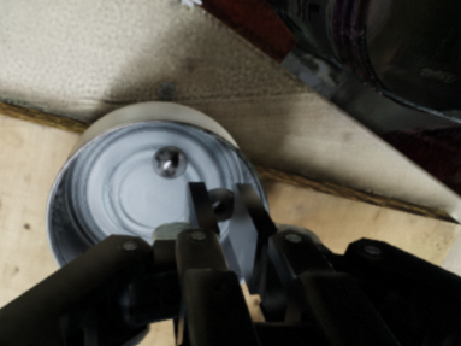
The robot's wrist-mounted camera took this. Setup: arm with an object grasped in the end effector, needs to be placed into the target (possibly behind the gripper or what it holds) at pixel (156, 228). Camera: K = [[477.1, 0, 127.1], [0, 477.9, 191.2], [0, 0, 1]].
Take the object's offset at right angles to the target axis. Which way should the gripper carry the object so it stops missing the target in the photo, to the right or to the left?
It should carry it to the left.
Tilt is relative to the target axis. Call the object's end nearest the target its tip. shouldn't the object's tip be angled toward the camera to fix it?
no
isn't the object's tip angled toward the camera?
yes
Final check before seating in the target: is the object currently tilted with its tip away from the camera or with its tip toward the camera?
It is tilted with its tip 11° toward the camera.
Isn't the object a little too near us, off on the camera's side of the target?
Yes
